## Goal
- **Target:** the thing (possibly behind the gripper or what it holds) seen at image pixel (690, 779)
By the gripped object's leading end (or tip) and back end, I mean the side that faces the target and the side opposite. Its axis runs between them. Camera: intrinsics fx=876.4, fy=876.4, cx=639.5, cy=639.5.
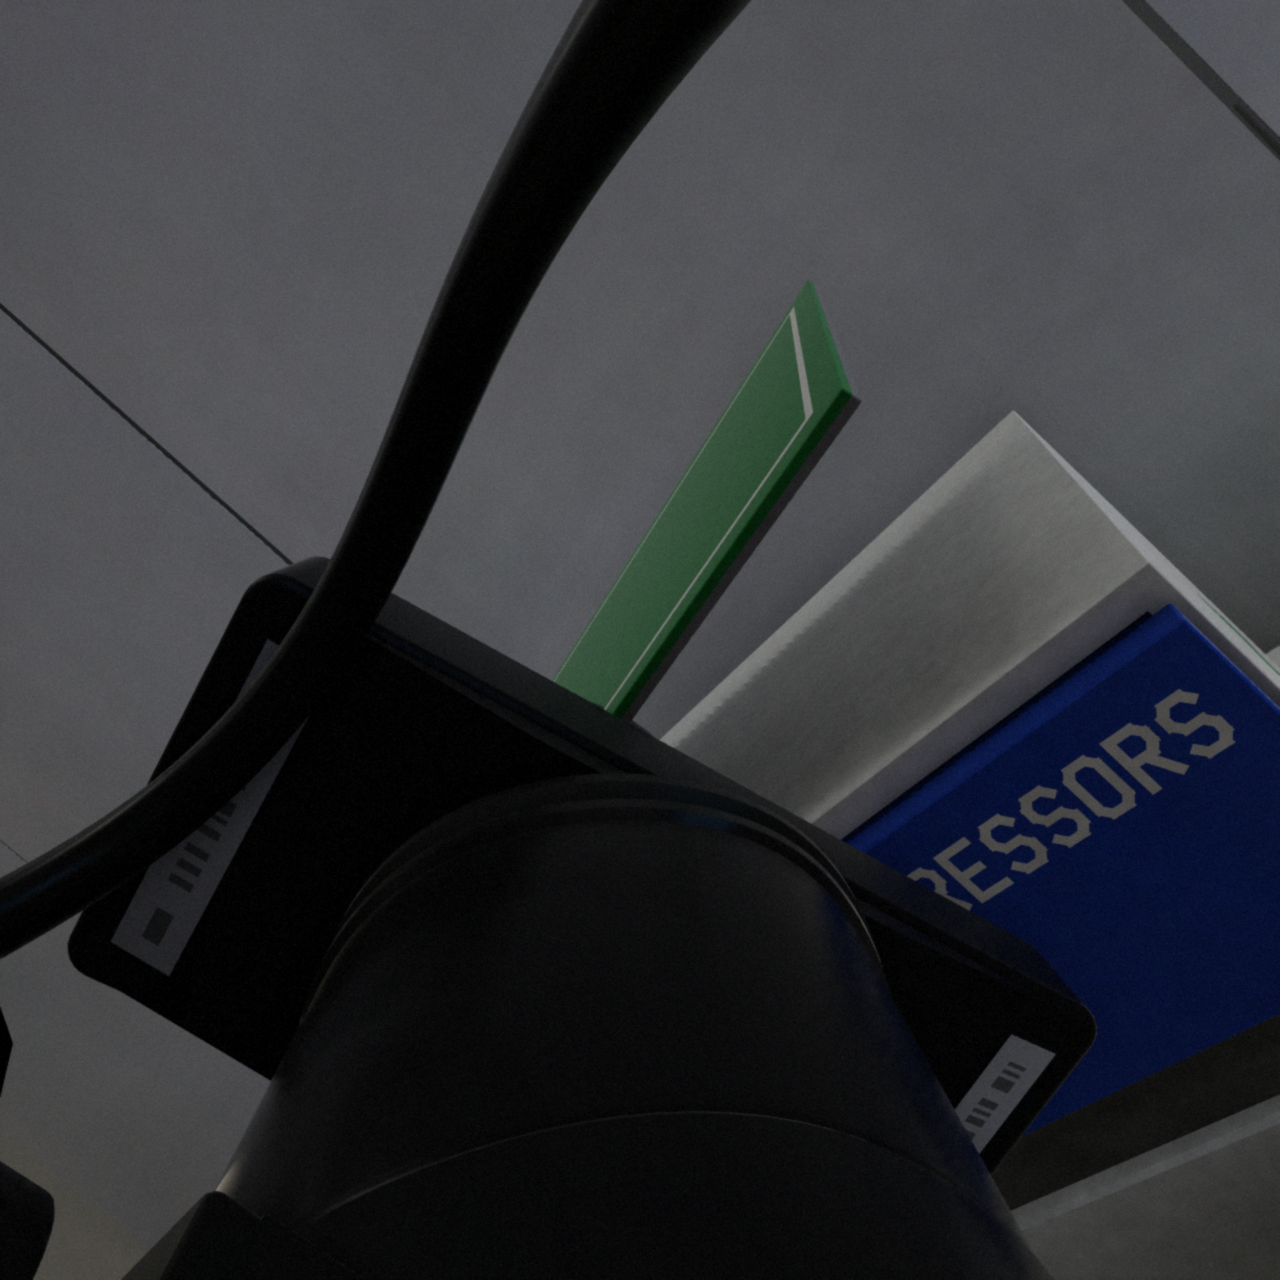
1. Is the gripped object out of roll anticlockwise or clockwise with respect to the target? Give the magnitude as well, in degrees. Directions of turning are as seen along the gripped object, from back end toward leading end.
1 degree clockwise
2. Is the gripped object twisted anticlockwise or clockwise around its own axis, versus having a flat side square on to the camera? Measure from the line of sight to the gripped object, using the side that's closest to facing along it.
Clockwise
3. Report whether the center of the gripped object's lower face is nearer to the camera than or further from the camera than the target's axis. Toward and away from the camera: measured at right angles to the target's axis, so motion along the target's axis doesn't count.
Nearer
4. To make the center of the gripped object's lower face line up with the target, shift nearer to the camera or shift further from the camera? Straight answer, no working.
Further
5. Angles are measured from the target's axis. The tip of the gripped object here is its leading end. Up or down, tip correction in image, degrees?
Down 13°
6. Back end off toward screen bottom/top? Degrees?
Toward screen bottom, 13°
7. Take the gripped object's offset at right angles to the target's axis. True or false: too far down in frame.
True
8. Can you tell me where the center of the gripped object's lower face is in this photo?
x=584, y=699
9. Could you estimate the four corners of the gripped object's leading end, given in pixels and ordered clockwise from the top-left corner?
x=819, y=287, x=863, y=401, x=353, y=1105, x=478, y=812
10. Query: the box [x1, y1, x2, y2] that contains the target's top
[324, 408, 1152, 1198]
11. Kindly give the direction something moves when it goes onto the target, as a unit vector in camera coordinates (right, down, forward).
[0.74, 0.67, 0.06]
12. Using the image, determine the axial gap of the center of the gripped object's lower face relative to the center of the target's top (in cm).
4.00
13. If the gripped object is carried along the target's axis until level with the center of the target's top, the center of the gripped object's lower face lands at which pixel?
x=689, y=792
